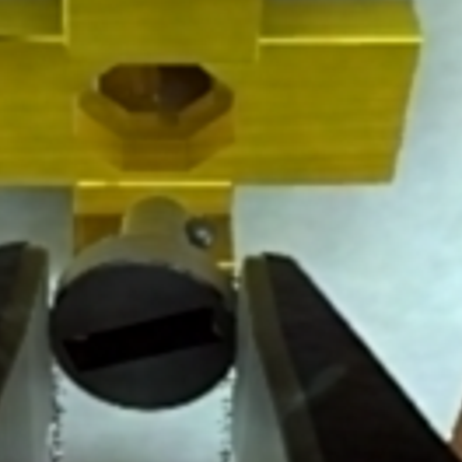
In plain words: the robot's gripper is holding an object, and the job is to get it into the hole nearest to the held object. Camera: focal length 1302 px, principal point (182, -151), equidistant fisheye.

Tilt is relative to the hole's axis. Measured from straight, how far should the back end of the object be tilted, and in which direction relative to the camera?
19°, away from the camera

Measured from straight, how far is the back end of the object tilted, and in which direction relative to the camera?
19°, toward the camera

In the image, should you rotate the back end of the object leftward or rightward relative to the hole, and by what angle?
Rightward, 5°

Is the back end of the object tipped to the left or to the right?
left

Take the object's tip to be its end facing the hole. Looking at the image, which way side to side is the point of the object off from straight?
Right
